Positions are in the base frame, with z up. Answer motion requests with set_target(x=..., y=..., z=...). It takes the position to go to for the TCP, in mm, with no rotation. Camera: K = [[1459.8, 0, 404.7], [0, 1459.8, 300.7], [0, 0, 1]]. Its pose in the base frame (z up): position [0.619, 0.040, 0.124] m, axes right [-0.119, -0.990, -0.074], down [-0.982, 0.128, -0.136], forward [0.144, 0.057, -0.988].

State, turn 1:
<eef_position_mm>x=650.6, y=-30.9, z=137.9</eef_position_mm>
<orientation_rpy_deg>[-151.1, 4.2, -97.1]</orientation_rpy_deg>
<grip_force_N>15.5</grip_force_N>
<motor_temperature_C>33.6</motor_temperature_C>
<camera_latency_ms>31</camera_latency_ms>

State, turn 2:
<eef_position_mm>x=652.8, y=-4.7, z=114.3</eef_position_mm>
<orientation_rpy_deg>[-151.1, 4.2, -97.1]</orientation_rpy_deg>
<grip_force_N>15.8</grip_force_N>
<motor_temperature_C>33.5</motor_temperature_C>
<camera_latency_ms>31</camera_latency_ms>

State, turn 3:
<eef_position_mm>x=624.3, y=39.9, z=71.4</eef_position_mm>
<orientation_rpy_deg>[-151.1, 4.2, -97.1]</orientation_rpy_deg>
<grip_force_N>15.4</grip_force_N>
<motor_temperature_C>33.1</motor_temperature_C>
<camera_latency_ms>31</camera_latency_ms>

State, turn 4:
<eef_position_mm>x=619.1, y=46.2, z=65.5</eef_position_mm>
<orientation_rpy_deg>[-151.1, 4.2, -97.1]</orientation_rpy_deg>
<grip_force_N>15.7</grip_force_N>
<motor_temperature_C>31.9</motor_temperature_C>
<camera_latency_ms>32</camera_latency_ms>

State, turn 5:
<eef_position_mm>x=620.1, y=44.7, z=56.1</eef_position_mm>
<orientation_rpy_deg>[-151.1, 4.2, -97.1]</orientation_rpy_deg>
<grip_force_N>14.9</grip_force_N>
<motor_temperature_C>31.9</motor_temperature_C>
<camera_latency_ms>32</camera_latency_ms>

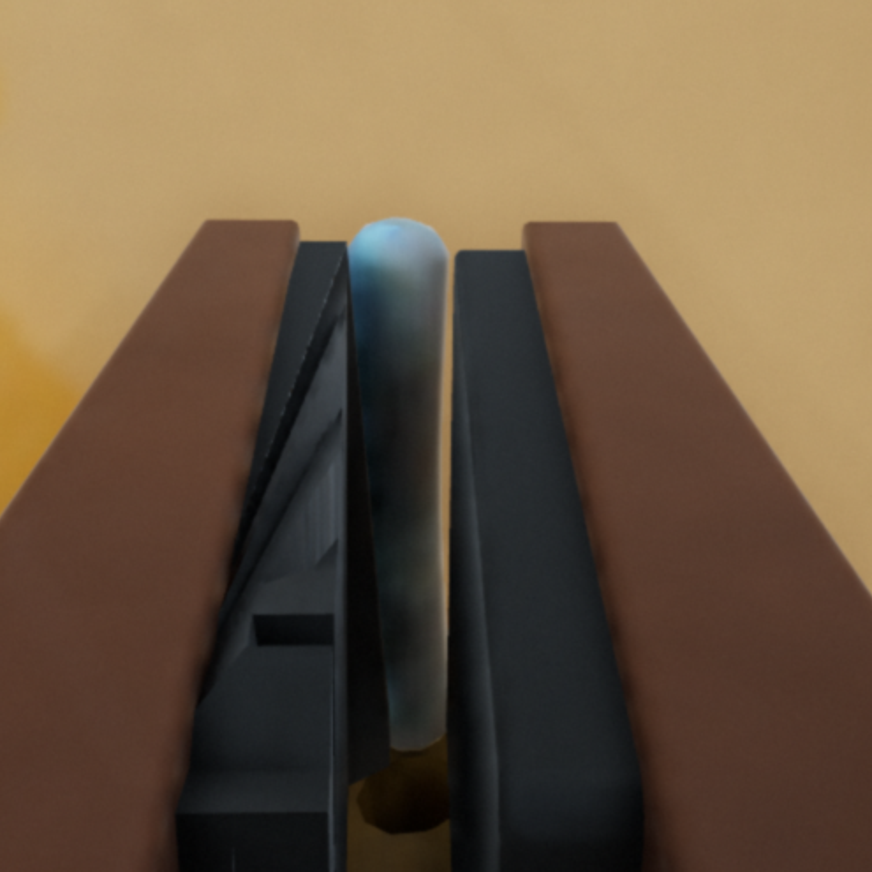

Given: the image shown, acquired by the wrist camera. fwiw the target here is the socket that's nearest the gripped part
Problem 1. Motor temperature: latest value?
31.9 C

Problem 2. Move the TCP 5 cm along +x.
set_target(x=670.1, y=44.7, z=56.1)

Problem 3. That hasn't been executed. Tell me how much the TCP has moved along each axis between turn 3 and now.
x=-4.2, y=4.8, z=-15.3
